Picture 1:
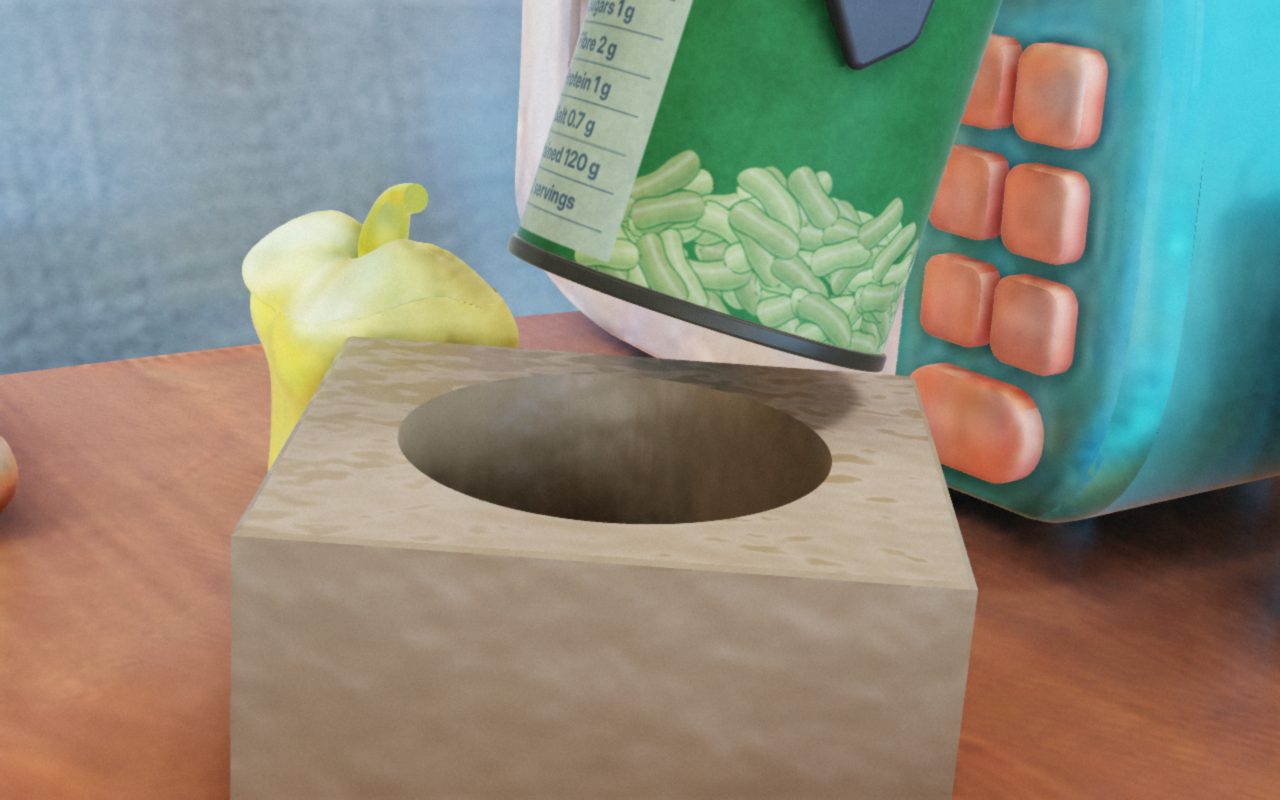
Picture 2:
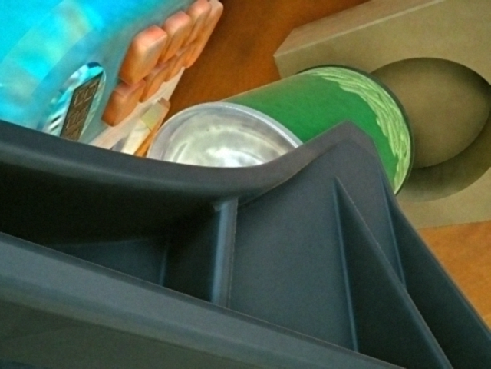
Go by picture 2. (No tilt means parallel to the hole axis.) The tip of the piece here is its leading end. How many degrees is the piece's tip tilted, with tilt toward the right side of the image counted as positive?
15°

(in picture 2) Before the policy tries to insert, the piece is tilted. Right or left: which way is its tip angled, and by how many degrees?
Right, 15 degrees

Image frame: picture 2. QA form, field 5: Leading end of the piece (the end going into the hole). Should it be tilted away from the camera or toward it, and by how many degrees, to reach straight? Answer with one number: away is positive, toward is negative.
-10°

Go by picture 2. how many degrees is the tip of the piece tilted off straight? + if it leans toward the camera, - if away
-10°

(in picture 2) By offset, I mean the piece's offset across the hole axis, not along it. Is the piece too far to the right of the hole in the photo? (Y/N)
N
